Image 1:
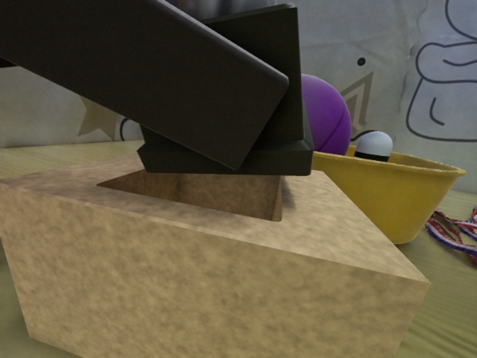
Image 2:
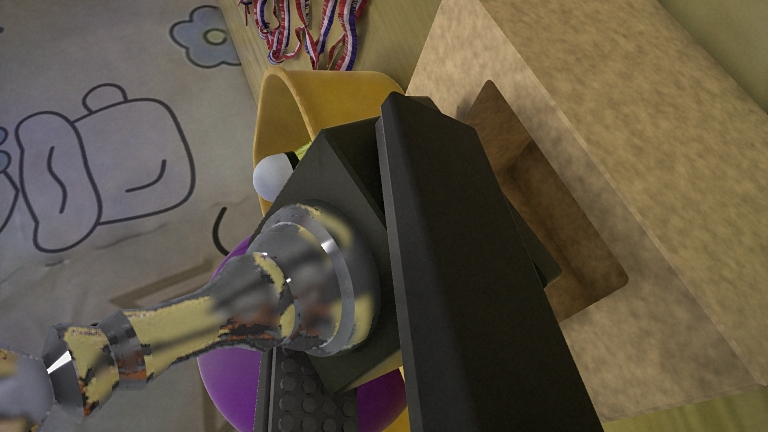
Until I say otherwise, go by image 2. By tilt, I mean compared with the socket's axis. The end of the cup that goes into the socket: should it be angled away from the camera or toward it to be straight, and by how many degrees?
Toward the camera, 22.5°

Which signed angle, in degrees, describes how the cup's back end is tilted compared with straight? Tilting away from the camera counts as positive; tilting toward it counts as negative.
-22.5°

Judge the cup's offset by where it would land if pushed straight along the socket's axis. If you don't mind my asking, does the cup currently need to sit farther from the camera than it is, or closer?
closer

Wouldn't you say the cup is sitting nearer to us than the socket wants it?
No

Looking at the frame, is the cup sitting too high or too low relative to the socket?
Too high

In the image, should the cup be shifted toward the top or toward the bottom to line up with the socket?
Toward the bottom
